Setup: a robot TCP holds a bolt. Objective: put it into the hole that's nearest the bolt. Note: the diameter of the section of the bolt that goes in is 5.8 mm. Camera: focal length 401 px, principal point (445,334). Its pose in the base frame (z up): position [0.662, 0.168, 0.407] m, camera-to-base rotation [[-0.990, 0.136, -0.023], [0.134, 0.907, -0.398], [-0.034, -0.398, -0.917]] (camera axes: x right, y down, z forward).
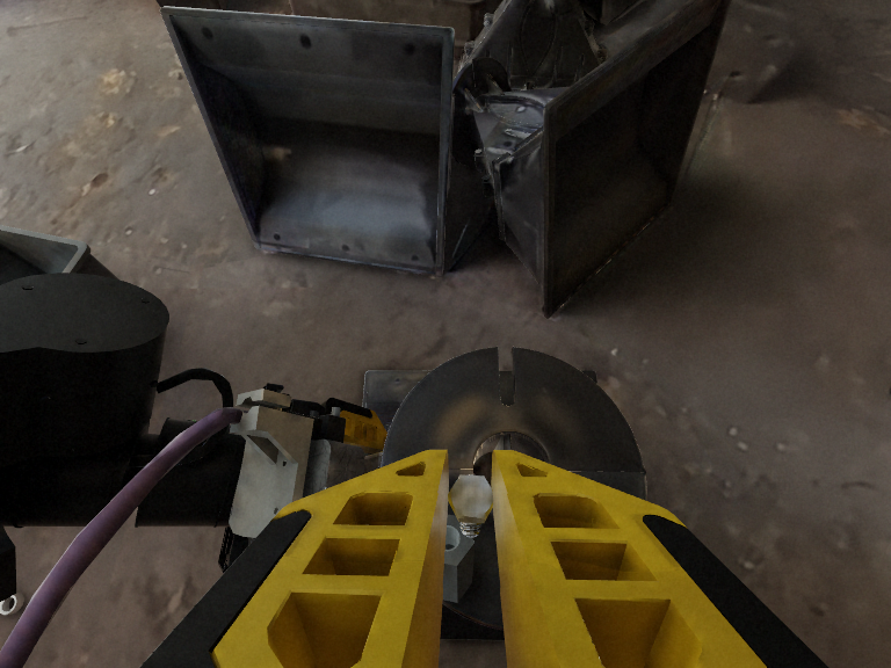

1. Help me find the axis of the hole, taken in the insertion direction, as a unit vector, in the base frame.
[0.06, 0.40, -0.91]
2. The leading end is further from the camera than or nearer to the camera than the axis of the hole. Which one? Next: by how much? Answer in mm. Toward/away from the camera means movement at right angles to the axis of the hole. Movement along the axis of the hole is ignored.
3.3 mm nearer
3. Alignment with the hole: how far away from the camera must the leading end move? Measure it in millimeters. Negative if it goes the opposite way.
3.3
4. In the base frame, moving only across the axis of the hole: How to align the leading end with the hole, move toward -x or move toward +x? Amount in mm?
6.3 mm +x
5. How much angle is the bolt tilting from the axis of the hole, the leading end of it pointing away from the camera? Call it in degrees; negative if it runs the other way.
5
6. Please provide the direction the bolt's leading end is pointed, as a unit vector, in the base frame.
[0.04, 0.31, -0.95]
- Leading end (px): (470,527)
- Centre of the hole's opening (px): (447,538)
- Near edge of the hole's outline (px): (447,549)
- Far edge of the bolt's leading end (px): (470,515)
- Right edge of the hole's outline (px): (458,538)
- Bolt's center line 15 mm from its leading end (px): (471,508)
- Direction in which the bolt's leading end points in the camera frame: [0.04, 0.67, 0.74]
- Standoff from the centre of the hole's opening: 17.1 mm
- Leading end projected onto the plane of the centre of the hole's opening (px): (469,549)
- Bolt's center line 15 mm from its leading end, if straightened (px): (471,502)
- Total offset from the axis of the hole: 7.6 mm
